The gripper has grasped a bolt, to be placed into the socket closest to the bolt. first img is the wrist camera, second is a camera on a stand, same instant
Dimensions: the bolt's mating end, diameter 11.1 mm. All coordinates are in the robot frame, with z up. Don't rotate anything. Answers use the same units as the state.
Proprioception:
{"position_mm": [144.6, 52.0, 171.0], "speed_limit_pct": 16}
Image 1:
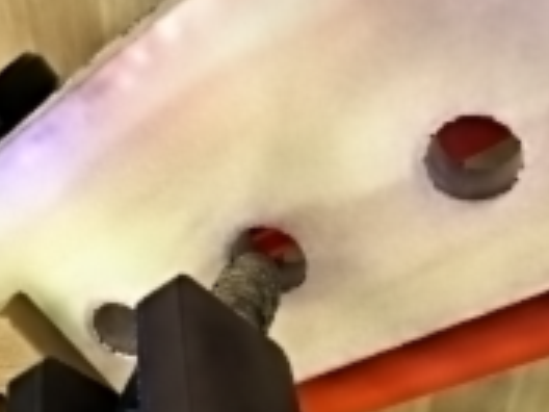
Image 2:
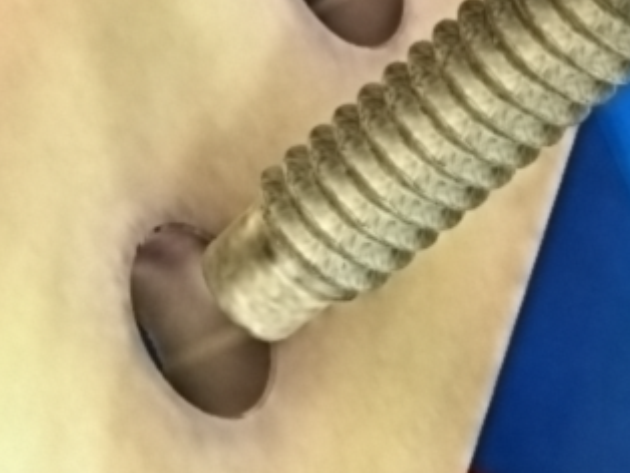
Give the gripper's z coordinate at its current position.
171.0

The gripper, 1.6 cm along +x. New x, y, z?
[160.6, 52.0, 171.0]

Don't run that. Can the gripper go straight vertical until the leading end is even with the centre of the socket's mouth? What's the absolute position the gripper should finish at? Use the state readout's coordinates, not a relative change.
[144.6, 52.0, 166.8]
